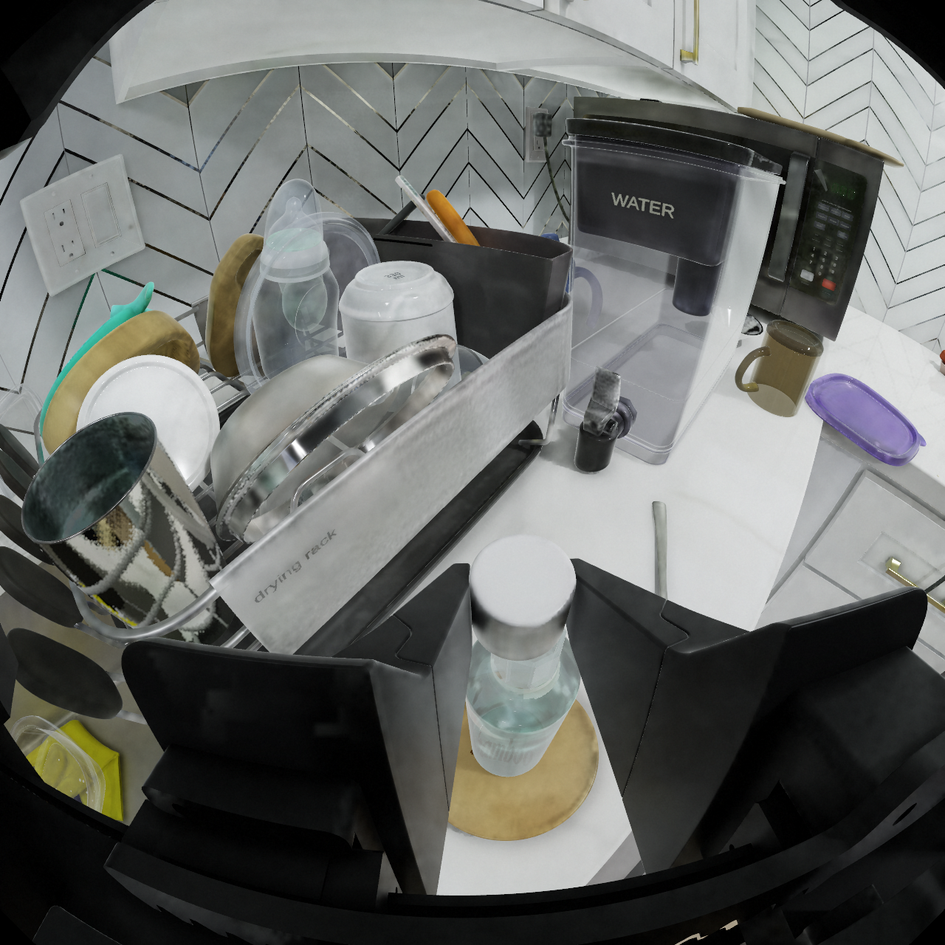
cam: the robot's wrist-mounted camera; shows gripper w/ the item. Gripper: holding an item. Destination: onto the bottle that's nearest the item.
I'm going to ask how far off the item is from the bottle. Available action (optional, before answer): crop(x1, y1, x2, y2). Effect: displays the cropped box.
crop(450, 540, 600, 690)
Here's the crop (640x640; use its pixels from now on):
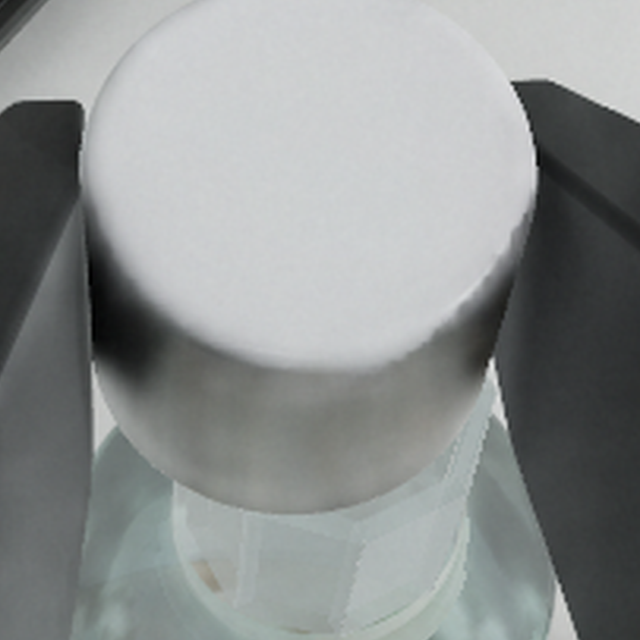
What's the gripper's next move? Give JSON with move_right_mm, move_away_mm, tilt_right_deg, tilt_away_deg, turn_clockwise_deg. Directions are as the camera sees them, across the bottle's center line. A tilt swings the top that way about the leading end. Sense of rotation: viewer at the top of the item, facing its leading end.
{"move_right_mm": 3.8, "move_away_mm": -2.4, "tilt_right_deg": 0, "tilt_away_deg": 3, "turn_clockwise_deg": 0}
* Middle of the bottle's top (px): (345, 404)
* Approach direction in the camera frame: [0.03, 0.72, 0.69]
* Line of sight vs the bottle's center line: 26 degrees
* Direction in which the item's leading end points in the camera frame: [0.04, 0.69, 0.73]
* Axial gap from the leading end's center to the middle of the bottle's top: 3.5 mm
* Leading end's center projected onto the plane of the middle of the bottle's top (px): (287, 359)
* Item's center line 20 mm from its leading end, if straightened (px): (313, 146)
